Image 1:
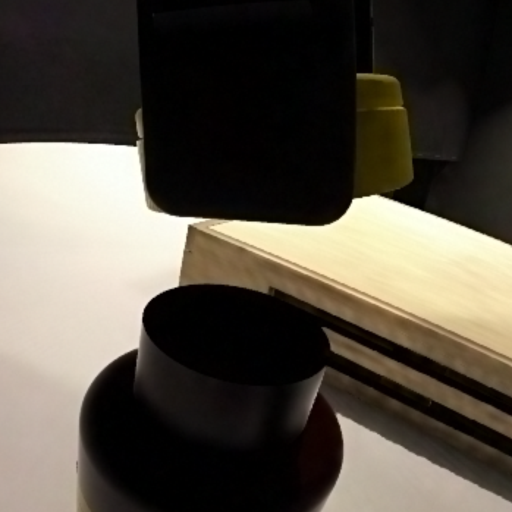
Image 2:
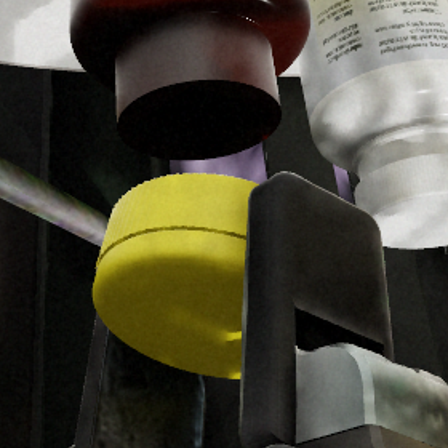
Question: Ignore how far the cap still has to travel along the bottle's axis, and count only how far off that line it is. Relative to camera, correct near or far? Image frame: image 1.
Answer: Near
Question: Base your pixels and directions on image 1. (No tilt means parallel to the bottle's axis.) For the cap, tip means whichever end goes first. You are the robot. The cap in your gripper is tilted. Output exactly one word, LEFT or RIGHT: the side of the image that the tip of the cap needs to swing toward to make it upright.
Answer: LEFT
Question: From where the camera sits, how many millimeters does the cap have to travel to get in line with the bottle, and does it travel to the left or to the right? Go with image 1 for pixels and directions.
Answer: 2 mm, to the left
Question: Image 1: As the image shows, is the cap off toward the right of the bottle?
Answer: Yes
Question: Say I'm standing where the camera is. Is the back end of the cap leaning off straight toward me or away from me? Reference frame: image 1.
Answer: Away
